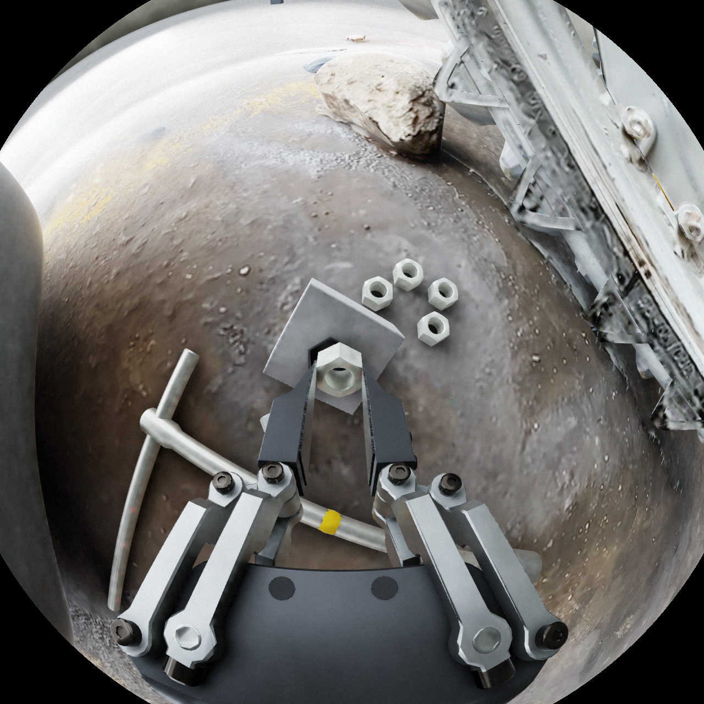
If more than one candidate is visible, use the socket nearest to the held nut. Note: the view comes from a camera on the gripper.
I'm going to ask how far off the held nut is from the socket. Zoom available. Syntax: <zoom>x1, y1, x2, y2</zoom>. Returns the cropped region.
<zoom>270, 280, 390, 400</zoom>
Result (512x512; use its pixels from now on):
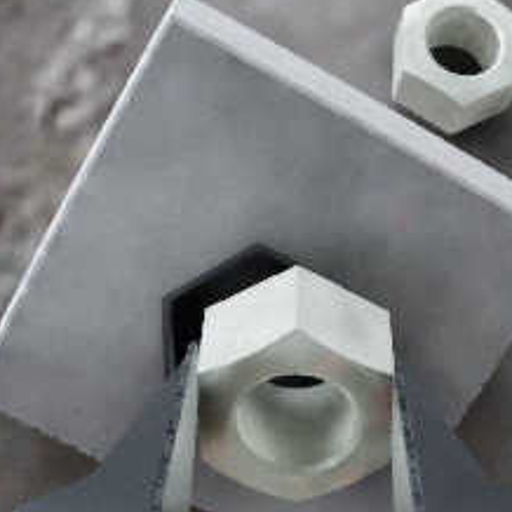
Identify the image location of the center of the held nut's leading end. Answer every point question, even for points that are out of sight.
(296, 345)
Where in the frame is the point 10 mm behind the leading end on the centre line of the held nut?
(296, 401)
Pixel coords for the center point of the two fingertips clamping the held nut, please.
(293, 357)
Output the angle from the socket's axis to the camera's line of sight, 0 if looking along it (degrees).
23°
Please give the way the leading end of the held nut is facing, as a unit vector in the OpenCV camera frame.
[-0.03, -0.55, 0.83]
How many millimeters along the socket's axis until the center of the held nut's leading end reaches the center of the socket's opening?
4.1 mm
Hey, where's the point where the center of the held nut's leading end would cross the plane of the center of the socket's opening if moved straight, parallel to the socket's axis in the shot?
(294, 331)
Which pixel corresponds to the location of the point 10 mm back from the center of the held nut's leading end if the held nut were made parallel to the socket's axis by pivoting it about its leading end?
(302, 383)
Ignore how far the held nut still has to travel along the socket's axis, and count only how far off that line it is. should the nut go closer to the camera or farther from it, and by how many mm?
farther from the camera, 1.5 mm
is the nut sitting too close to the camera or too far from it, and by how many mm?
too close to the camera, 1.5 mm
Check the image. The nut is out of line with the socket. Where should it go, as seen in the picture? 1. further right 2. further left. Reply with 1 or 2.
2
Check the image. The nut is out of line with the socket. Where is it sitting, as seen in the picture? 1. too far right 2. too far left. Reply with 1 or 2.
1
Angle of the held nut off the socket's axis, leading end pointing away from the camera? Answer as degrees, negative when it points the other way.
-12
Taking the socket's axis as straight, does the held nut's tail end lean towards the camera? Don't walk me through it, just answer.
no
